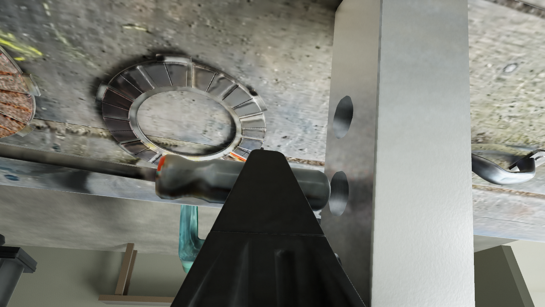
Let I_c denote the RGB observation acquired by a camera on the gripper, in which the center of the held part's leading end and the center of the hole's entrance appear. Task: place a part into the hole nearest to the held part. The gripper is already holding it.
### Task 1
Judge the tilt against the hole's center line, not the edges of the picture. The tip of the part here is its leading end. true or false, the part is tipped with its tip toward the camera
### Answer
true
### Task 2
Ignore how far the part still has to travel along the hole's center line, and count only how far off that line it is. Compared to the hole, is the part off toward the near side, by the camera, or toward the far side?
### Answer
Toward the far side, 3.8 mm.
